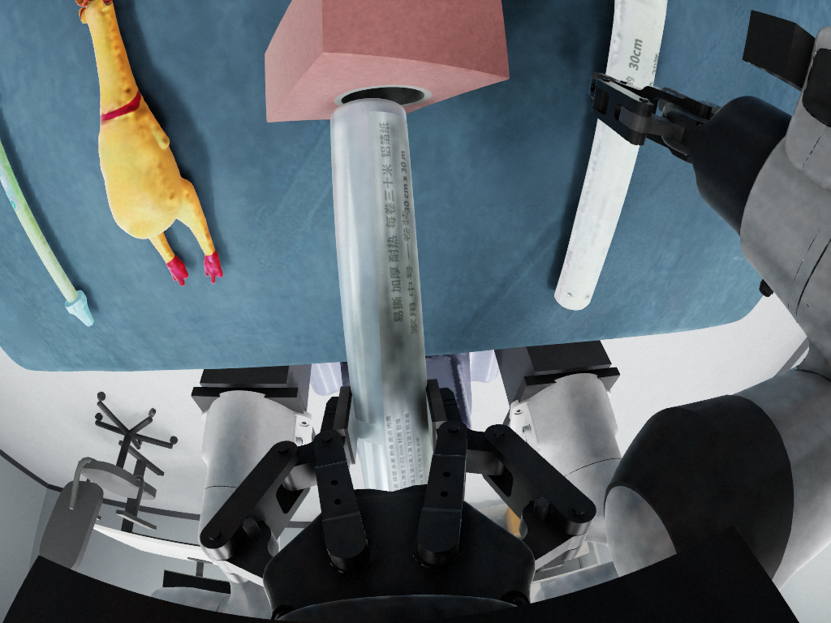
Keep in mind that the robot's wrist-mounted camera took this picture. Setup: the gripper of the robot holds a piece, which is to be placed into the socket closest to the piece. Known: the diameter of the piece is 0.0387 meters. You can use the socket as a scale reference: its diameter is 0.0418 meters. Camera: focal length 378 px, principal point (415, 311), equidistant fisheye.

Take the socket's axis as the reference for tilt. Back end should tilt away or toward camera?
away

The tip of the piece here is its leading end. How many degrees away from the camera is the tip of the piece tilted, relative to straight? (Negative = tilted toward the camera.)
13°

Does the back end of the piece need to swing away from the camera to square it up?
Yes

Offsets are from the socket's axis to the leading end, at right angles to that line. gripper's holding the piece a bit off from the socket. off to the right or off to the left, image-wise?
to the left

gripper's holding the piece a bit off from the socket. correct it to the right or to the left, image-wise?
to the right

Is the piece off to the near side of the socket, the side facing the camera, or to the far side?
far
